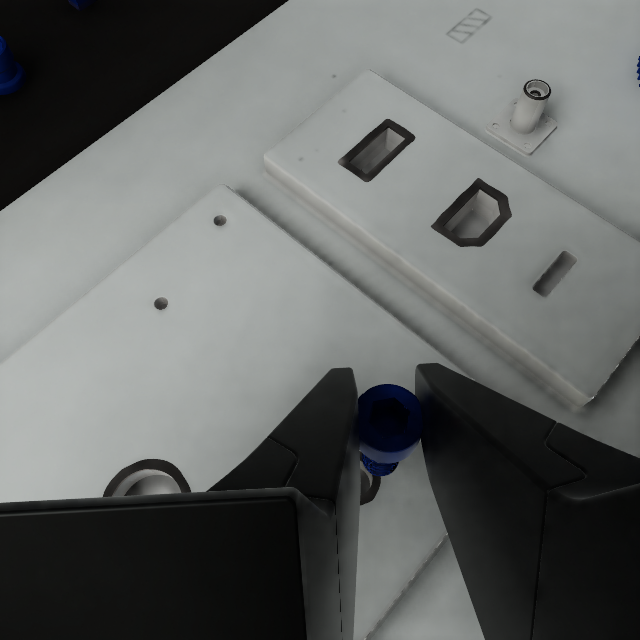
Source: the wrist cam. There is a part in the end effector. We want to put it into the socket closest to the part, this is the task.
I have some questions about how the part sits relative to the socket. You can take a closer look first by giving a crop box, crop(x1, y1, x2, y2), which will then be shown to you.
crop(320, 400, 440, 520)
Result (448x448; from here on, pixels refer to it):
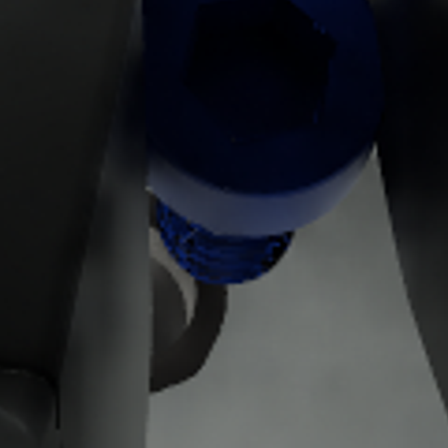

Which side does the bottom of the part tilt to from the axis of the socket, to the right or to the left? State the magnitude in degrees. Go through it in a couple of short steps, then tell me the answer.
Bottom at (224, 214)
20 mm back along its center line: (246, 114)
If it were straight, that would be at (259, 130)
The difference has a component of 11.8 px to the left
At about 19.79 px/mm, that's 11.8 / 19.79 = 0.6 mm
Its tail end leans asin(0.6 / 20) = 2° that way, so its bottom points to the right
So: 2° right

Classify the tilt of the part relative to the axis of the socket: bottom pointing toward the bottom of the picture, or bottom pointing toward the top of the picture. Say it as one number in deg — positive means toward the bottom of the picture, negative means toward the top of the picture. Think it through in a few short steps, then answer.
Bottom at (224, 214)
20 mm back along its center line: (246, 114)
If it were straight, that would be at (259, 130)
The difference has a component of 16.6 px toward the top of the picture
At about 19.54 px/mm, that's 16.6 / 19.54 = 0.8 mm
Its tail end leans asin(0.8 / 20) = 2° that way, so its bottom points toward the bottom of the picture
So: 2

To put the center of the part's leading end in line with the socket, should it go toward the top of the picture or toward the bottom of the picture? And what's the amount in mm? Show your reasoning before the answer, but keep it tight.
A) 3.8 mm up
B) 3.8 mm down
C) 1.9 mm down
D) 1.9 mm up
Bottom at (224, 214), socket at (127, 289)
Gap along the axis ≈ 13.5 mm
Pushed straight in, it lands at (206, 259)
Its miss has a component of 29.7 px toward the top of the picture
Scale that way ≈ 15.88 px/mm
Offset = 29.7 / 15.88 = 1.9 mm
So: C

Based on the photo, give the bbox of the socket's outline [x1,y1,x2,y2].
[58, 220, 196, 360]

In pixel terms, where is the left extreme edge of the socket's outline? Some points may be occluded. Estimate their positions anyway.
(58, 289)

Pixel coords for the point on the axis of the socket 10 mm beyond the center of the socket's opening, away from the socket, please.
(135, 258)
